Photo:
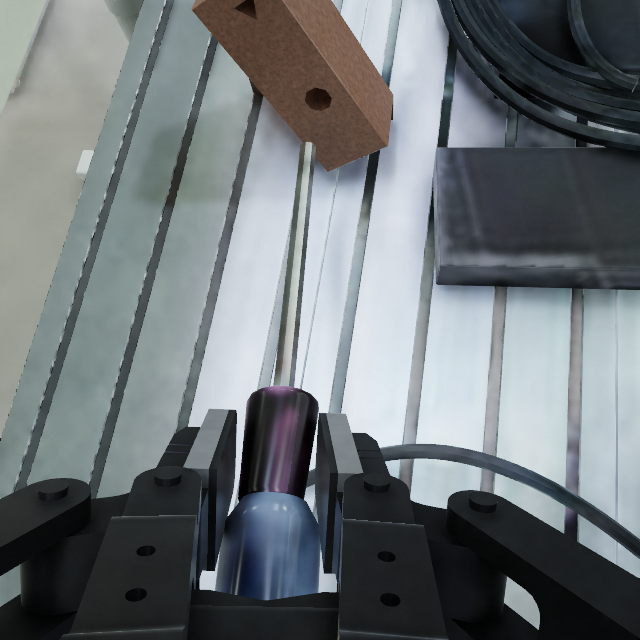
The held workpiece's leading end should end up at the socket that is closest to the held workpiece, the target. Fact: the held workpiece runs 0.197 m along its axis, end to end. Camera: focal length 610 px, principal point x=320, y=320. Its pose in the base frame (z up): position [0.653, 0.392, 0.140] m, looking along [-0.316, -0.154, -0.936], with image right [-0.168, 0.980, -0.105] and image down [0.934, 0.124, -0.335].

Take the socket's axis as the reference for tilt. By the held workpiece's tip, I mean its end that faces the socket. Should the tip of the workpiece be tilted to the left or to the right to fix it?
The tip should be tilted to the right.
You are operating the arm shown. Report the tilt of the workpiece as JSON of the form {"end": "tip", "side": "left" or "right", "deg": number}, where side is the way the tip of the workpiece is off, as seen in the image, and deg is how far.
{"end": "tip", "side": "left", "deg": 4.1}
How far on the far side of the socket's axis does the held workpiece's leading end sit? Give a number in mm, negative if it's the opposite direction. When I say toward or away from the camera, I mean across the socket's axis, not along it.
0
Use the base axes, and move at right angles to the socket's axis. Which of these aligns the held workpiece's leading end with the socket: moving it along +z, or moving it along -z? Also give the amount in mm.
0 mm
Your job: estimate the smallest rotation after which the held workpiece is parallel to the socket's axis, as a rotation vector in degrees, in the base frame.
[1, 1, -4]
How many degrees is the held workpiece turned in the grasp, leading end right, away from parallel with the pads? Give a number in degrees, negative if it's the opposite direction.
2.8
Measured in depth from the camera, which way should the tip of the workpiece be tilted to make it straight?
Toward the camera
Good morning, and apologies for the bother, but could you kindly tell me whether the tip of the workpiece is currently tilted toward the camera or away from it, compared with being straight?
Away
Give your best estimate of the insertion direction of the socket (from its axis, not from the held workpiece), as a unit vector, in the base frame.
[-0.97, -0.06, -0.25]
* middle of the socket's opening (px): x=318, y=99
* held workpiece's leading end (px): x=307, y=148
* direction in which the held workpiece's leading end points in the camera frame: [0.05, -0.82, 0.57]
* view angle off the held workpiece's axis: 39.9 degrees
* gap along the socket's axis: 28 mm
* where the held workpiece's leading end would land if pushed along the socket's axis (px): x=318, y=98
